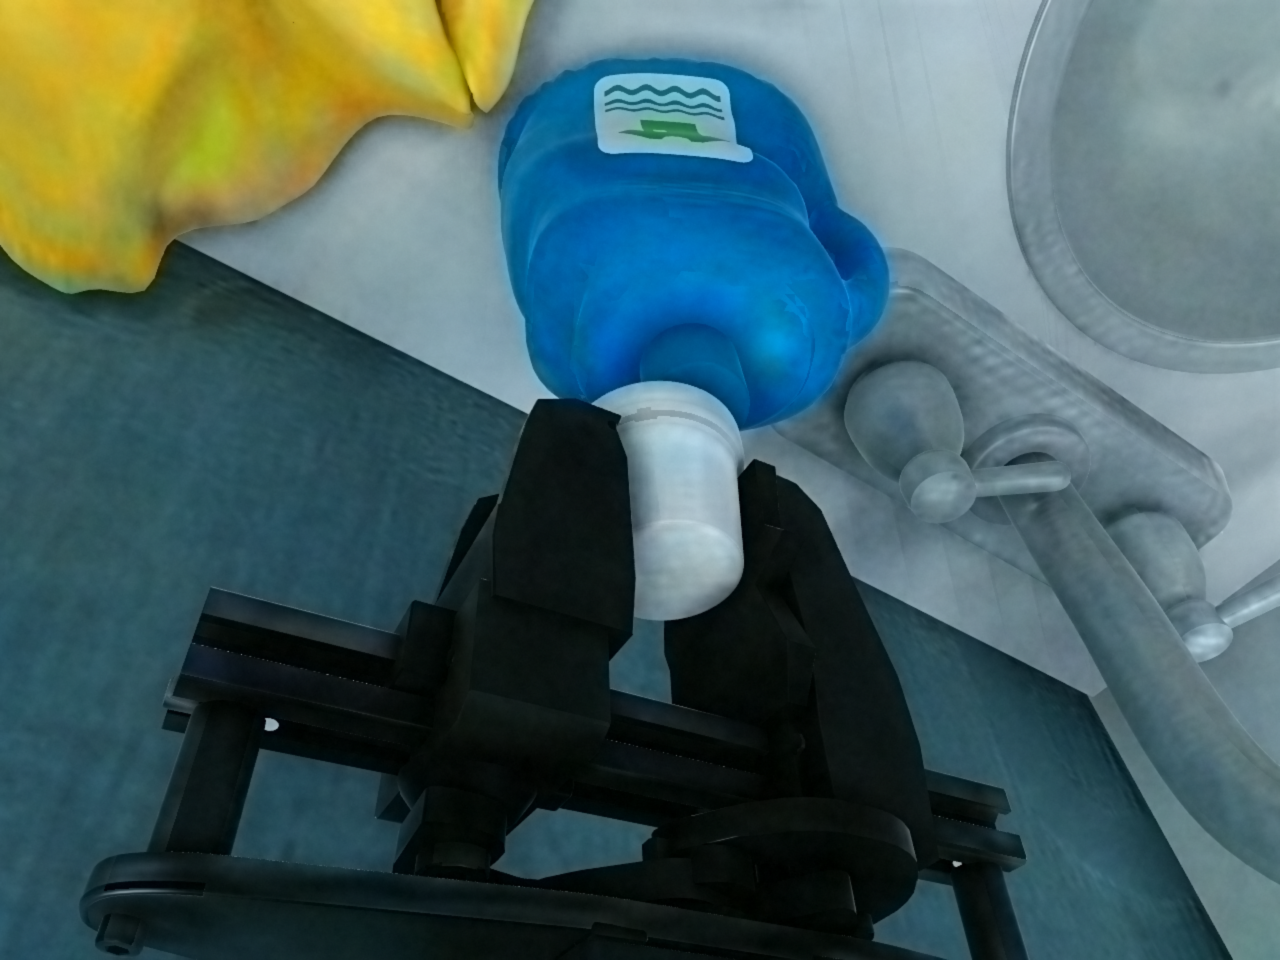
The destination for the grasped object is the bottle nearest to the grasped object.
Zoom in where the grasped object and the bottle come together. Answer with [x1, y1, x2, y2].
[450, 200, 840, 590]
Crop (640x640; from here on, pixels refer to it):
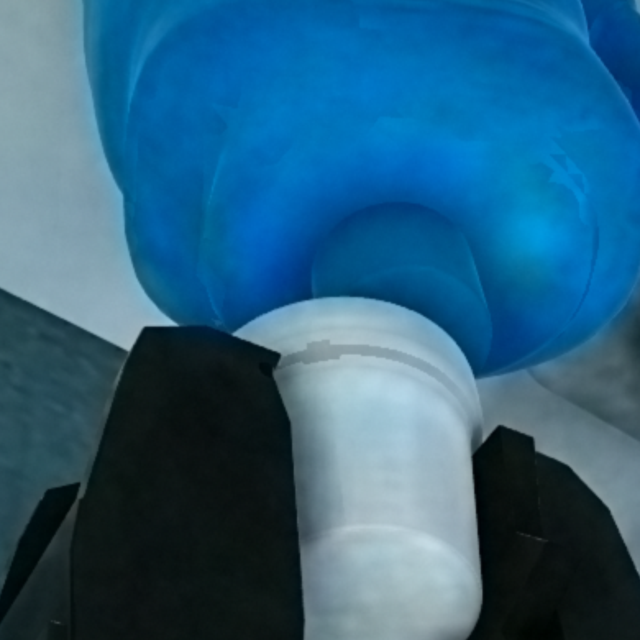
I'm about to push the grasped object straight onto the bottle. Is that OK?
Not yet. Swing the grasped object's back end 7° nearer to the camera, pivoting on its leading end. Shift the grasped object 7 mm to the right and 2 mm nearer to the camera. Then slide it straight on.
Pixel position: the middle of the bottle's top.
(406, 344)
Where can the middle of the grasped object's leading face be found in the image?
(333, 407)
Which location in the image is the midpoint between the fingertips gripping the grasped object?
(320, 463)
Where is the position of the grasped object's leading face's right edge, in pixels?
(474, 385)
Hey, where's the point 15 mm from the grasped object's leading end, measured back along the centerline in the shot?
(349, 531)
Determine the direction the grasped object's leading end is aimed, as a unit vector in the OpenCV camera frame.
[-0.08, -0.69, 0.72]
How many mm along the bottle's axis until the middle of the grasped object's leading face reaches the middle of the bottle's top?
5 mm
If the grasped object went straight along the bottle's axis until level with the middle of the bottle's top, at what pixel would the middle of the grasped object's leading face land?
(329, 376)
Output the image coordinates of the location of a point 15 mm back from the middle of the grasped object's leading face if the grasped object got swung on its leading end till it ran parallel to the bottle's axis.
(345, 514)
